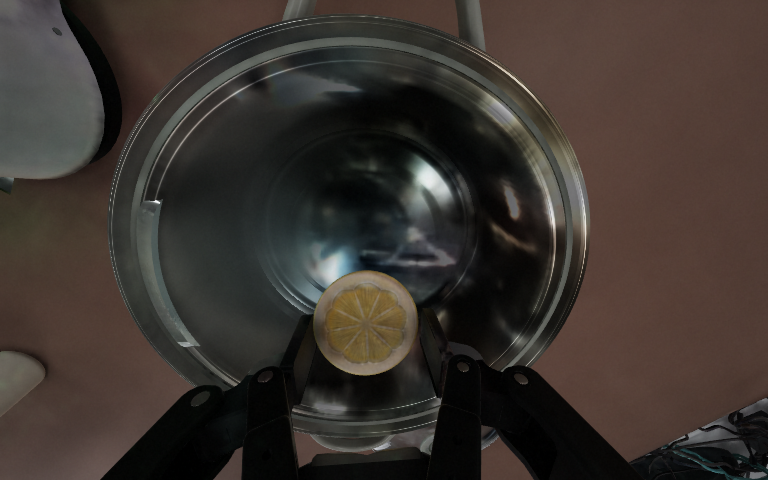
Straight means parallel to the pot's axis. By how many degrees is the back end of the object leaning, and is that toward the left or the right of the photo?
2°, toward the left.
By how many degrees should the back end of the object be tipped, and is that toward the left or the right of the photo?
2°, toward the right.
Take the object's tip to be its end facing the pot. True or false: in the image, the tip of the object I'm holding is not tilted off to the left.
True
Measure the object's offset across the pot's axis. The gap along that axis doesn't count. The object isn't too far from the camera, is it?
Yes, it is.
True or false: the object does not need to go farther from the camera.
True
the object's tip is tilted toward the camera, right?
no
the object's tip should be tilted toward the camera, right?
yes
